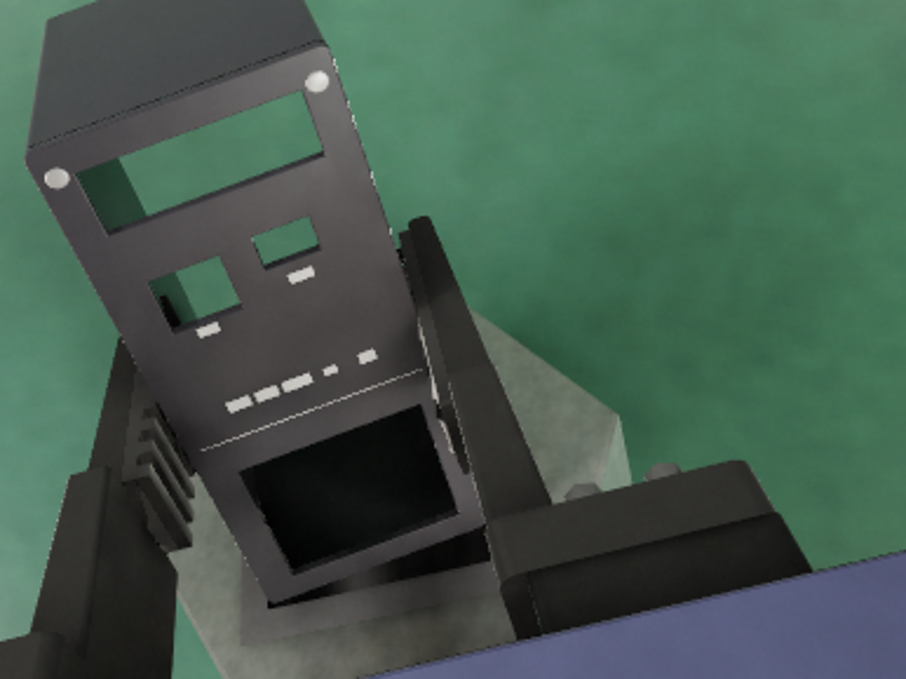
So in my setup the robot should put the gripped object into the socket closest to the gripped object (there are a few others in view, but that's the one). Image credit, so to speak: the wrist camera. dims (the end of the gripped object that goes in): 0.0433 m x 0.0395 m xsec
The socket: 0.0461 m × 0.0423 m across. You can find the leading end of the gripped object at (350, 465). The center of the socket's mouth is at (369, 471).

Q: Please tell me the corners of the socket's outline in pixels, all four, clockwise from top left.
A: (264, 403), (454, 356), (504, 558), (267, 609)
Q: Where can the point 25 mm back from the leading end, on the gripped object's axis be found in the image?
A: (312, 376)
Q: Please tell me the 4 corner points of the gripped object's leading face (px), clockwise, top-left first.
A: (239, 417), (415, 351), (487, 525), (270, 605)
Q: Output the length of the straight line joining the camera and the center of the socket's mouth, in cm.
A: 19.5 cm
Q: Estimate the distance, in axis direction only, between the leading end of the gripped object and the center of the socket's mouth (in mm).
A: 4.5
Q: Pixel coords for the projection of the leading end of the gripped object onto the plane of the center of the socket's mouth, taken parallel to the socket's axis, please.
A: (356, 479)
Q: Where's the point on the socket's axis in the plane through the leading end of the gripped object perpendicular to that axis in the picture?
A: (363, 457)
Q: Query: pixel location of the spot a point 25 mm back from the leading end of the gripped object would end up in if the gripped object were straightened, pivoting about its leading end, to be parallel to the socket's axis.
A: (312, 377)
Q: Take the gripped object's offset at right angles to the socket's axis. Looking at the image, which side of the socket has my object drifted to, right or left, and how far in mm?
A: Left, 2.9 mm
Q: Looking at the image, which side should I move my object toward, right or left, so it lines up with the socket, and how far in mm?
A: Right, 2.9 mm
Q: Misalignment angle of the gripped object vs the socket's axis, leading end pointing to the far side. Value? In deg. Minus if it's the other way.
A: -1
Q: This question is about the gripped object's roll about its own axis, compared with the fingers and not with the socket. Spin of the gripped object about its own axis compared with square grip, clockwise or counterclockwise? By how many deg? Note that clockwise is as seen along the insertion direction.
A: 7° counterclockwise
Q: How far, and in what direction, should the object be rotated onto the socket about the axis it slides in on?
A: 8 degrees clockwise
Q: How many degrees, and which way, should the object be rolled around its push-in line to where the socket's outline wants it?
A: 8° clockwise.
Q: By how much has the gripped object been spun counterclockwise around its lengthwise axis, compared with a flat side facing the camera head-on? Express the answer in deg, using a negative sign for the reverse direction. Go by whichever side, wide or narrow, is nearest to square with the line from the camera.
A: -6
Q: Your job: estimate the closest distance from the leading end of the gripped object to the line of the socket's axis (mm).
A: 2.9
